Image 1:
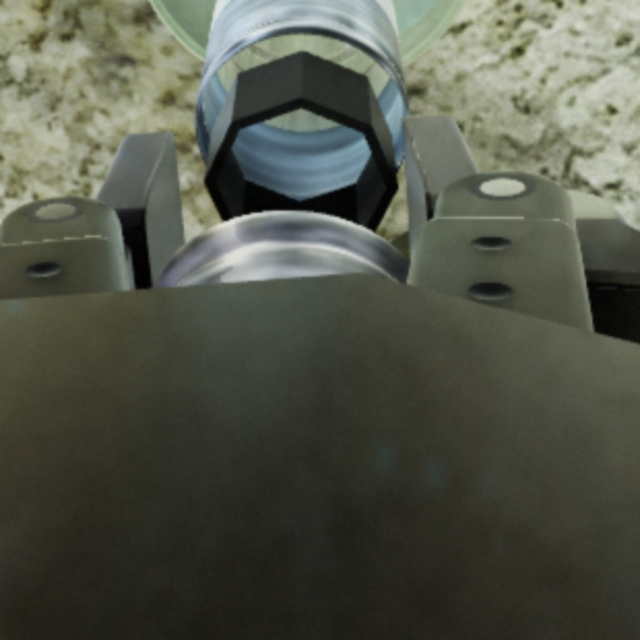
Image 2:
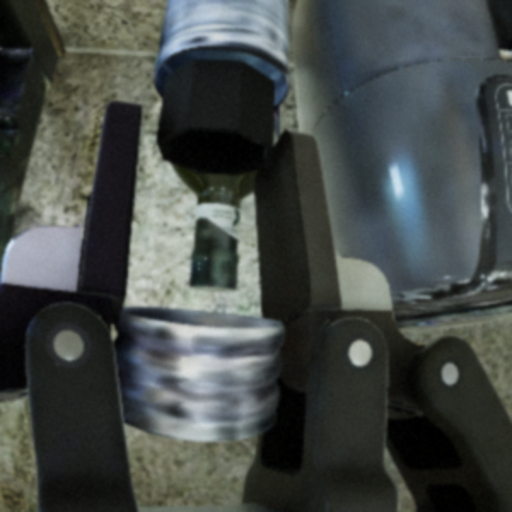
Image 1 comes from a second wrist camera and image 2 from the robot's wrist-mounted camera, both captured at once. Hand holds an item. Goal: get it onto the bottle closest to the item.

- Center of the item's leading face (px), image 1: [289, 320]
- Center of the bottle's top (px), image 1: [300, 184]
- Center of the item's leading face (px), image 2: [200, 317]
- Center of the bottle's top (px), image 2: [215, 153]
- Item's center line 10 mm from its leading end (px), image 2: [195, 371]
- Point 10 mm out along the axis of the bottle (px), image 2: [211, 201]
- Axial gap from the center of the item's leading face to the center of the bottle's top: 32 mm
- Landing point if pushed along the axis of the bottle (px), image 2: [214, 149]
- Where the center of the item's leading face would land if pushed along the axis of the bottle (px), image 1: [293, 172]

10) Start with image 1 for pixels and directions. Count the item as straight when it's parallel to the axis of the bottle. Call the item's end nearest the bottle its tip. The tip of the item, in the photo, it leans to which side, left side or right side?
left

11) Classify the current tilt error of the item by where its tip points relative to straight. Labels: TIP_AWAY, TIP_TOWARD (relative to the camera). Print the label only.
TIP_TOWARD

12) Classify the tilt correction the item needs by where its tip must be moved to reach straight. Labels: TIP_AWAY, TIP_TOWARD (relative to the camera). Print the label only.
TIP_AWAY

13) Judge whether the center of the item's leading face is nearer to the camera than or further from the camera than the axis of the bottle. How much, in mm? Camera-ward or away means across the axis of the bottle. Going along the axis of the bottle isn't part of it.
2 mm nearer

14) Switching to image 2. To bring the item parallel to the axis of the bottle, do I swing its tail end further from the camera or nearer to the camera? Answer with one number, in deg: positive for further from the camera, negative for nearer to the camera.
-8

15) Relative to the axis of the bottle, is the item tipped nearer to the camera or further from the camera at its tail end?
Further
